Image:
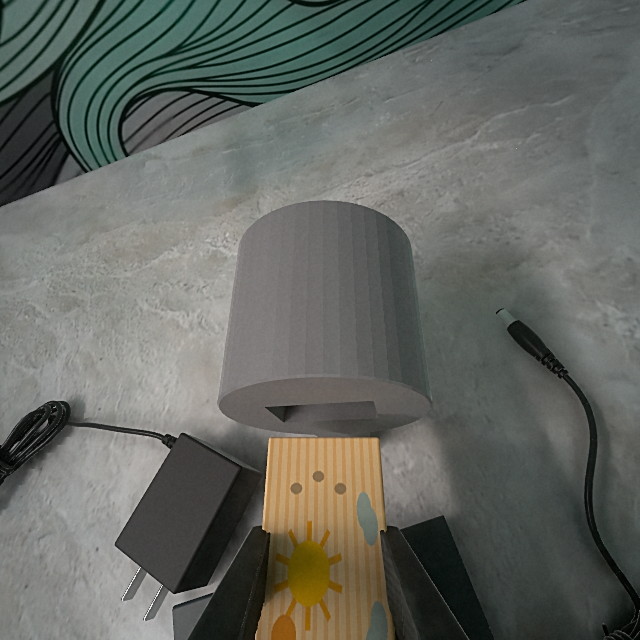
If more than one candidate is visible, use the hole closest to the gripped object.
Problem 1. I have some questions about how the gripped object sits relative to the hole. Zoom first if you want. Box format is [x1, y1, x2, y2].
[150, 330, 460, 640]
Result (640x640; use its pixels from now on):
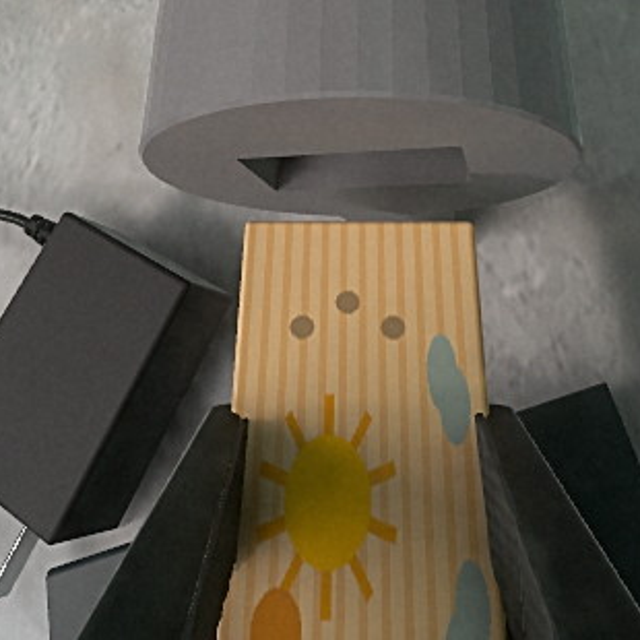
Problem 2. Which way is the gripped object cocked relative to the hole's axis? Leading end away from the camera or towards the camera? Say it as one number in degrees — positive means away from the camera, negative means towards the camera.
4
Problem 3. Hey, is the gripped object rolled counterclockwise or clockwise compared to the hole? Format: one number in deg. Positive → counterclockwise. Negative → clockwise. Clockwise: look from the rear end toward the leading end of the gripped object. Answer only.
-12
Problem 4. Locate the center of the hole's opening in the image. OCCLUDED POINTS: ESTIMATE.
[359, 170]
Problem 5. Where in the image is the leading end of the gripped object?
[359, 238]
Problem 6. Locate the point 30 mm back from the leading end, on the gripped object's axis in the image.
[359, 510]
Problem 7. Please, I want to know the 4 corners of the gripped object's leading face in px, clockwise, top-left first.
[244, 219], [475, 220], [460, 254], [259, 253]
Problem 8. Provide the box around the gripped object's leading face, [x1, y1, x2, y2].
[244, 219, 475, 254]
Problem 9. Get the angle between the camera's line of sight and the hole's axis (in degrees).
75°
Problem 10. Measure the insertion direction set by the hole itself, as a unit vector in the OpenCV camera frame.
[0.01, -0.88, 0.48]
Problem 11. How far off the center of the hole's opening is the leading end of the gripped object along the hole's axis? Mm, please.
9.0 mm
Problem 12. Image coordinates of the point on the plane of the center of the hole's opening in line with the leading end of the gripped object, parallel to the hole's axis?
[359, 170]
